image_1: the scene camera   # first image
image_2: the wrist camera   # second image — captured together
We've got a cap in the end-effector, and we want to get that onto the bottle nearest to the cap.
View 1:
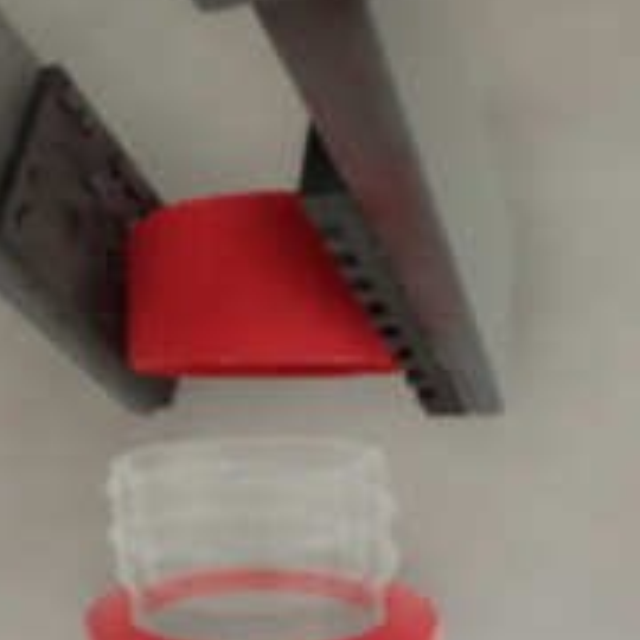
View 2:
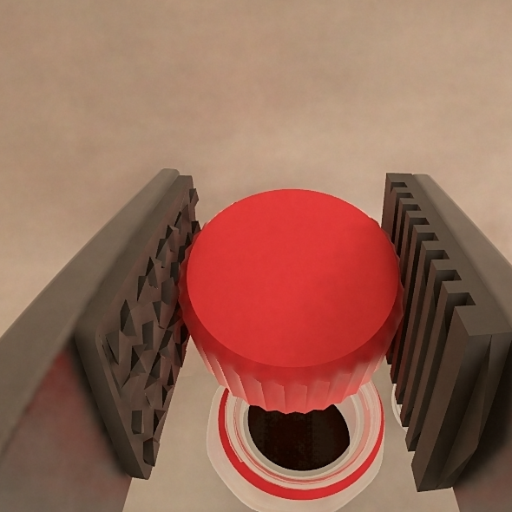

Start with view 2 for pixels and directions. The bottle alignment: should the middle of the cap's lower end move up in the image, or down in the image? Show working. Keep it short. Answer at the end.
Bottom at (292, 322), bottle at (304, 414)
Gap along the axis ≈ 6.9 mm
Pushed straight on, it lands at (291, 334)
Its miss has a component of 79.5 px up in the image
Scale that way ≈ 5.78 px/mm
Offset = 79.5 / 5.78 = 13.8 mm
=> down
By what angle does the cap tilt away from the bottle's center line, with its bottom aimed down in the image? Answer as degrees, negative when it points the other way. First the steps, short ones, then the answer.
Bottom at (292, 322)
10 mm back along its center line: (292, 291)
If it were straight, that would be at (293, 302)
The difference has a component of 10.8 px up in the image
At about 6.78 px/mm, that's 10.8 / 6.78 = 1.6 mm
Its back end leans asin(1.6 / 10) = 9° that way, so its bottom points down in the image
=> 9
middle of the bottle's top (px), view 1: (243, 457)
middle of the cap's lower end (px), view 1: (272, 370)
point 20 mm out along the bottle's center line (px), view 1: (226, 246)
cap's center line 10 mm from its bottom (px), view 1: (269, 277)
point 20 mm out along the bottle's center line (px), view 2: (310, 399)
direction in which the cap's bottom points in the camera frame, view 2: [-0.06, 0.70, 0.71]
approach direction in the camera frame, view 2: [-0.07, 0.57, 0.82]
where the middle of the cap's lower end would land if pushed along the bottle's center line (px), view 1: (278, 434)
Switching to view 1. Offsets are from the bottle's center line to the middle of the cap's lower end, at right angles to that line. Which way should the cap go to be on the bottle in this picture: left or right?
left
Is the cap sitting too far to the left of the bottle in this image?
No
